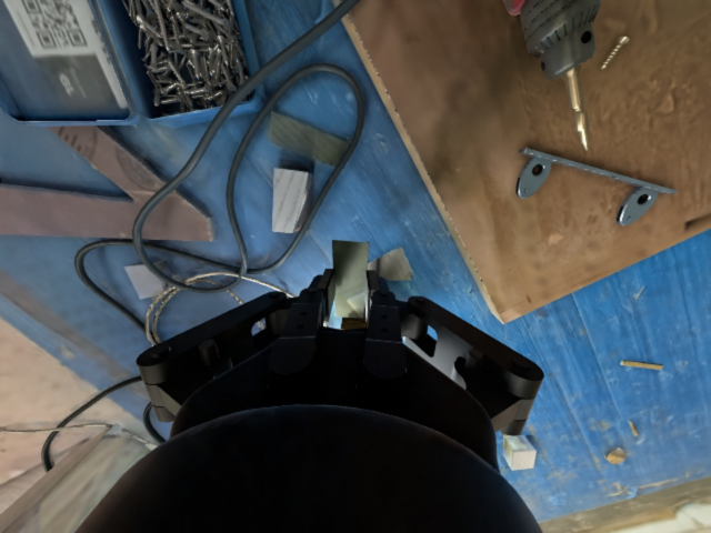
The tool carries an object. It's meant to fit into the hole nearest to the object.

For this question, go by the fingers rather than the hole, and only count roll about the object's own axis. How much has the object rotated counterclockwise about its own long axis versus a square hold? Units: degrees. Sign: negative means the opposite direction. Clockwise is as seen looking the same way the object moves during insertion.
-2
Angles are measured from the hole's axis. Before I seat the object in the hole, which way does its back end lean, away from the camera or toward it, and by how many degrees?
Toward the camera, by 12 degrees.
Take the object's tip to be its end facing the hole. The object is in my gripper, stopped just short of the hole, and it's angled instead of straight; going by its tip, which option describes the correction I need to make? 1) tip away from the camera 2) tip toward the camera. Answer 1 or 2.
2
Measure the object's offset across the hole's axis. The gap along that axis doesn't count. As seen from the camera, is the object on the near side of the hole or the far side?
far
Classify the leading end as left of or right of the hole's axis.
left
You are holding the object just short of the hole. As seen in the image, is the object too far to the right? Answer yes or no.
No
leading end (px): (349, 317)
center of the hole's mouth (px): (362, 322)
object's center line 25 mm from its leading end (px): (349, 294)
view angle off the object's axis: 45°
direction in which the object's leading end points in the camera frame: [-0.03, 0.85, 0.52]
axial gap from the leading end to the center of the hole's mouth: 2.3 mm
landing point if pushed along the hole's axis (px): (349, 319)
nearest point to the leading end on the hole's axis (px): (362, 319)
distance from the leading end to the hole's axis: 11.7 mm
